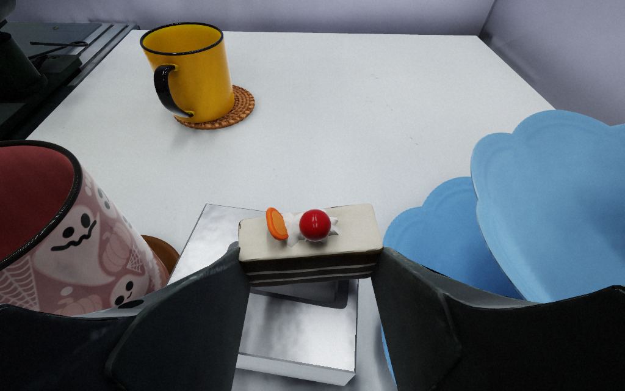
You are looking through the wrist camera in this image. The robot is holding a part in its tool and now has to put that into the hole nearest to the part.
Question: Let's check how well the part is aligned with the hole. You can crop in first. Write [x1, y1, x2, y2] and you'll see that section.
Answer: [180, 91, 480, 391]
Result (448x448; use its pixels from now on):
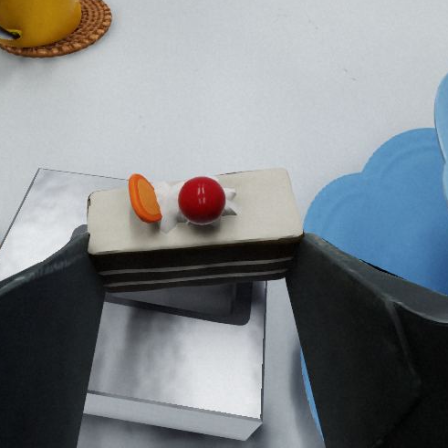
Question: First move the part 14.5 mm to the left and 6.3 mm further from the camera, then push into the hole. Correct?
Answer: No. Tilt the part's top 4 deg further from the camera, pivoting on its leading end. Roll it 14 deg clockwise, as seen from its top. Then make that move, and guide it straight in.
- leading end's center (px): [192, 254]
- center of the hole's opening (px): [157, 269]
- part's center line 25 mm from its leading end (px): [192, 224]
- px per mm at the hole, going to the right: 2.4
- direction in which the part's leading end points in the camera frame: [-0.01, 0.59, 0.81]
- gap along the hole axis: 24.7 mm
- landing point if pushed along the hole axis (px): [191, 281]
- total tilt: 4 deg
